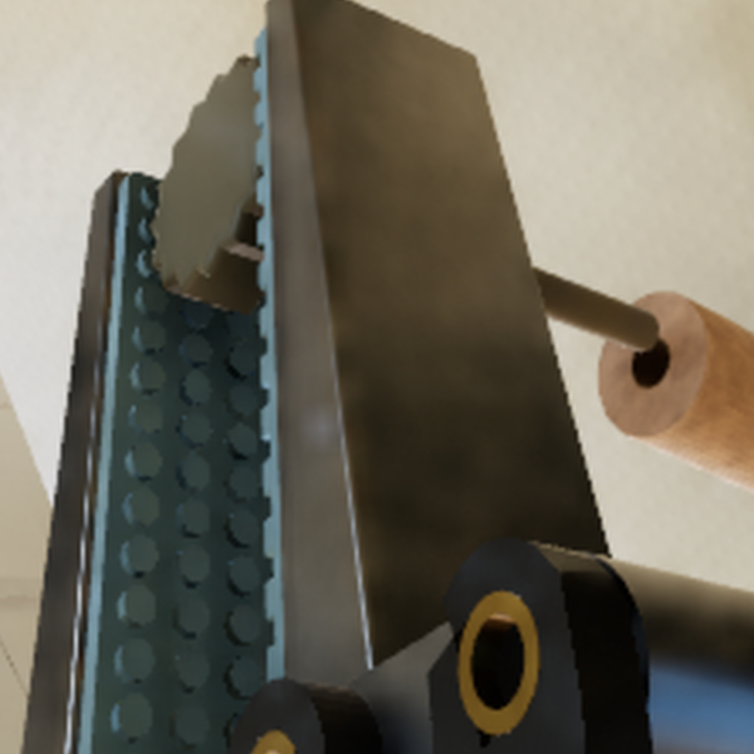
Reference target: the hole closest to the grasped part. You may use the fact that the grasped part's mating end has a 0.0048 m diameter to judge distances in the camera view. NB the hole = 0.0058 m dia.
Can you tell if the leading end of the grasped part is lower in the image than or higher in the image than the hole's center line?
Higher
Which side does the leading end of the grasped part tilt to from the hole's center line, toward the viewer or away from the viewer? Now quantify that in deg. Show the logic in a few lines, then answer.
Leading end at [646, 332]
50 mm back along its center line: [293, 197]
If it were straight, that would be at [316, 166]
The difference has a component of 9.1 px away from the viewer
At about 4.69 px/mm, that's 9.1 / 4.69 = 1.9 mm
Its rear end leans asin(1.9 / 50) = 2° that way, so its leading end points toward the viewer
=> Toward, 2 deg
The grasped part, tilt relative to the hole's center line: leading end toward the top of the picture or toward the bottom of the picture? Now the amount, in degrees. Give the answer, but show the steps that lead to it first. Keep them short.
Leading end at [646, 332]
50 mm back along its center line: [293, 197]
If it were straight, that would be at [316, 166]
The difference has a component of 38.5 px toward the bottom of the picture
At about 10.01 px/mm, that's 38.5 / 10.01 = 3.8 mm
Its rear end leans asin(3.8 / 50) = 4° that way, so its leading end points toward the top of the picture
=> Up, 4 deg
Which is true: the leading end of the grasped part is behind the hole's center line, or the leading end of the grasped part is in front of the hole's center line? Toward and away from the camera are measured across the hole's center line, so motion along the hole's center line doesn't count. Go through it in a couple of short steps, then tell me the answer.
Leading end at [646, 332], hole at [650, 362]
Gap along the axis ≈ 4.2 mm
Pushed straight in, it lands at [670, 344]
Its miss has a component of 11.7 px toward the viewer
Scale that way ≈ 6.15 px/mm
Offset = 11.7 / 6.15 = 1.9 mm
=> In front
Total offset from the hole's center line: 3.5 mm
